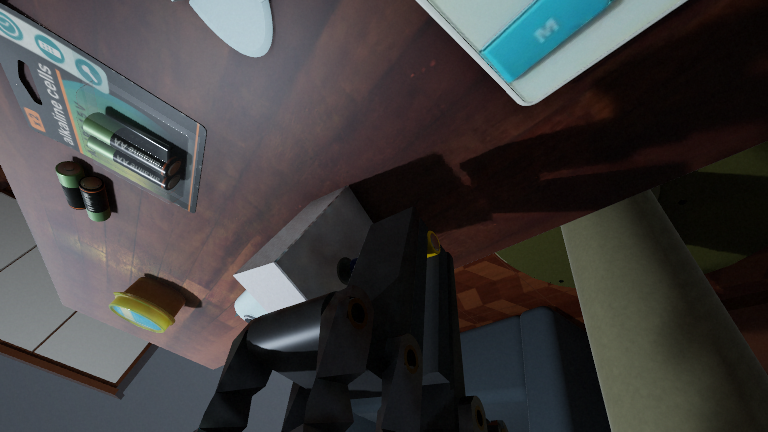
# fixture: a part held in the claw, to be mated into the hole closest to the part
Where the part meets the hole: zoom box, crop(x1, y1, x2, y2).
crop(300, 200, 400, 300)
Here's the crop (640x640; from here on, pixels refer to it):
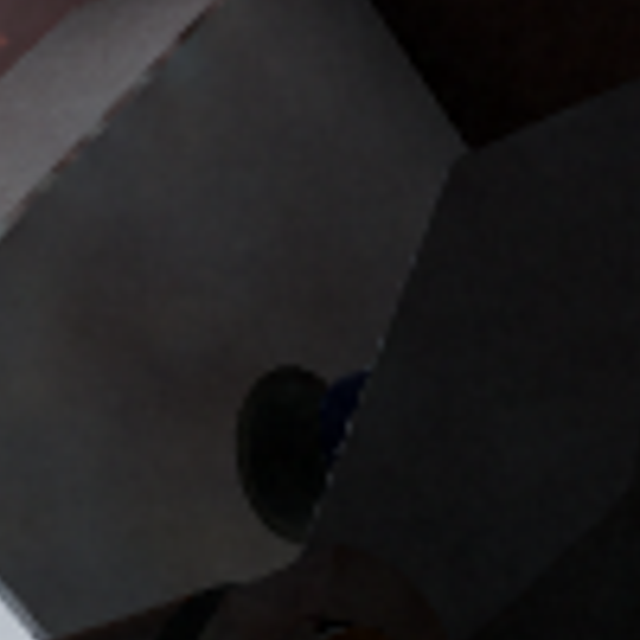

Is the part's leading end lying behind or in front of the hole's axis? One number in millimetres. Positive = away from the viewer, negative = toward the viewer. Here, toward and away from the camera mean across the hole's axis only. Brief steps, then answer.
Leading end at (346, 446), hole at (300, 455)
Gap along the axis ≈ 6.9 mm
Pushed straight in, it lands at (281, 461)
Its miss has a component of 20.3 px toward the viewer
Scale that way ≈ 8.91 px/mm
Offset = 20.3 / 8.91 = 2.3 mm
=> -2.3
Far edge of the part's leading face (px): (384, 438)
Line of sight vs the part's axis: 52°
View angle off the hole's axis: 47°
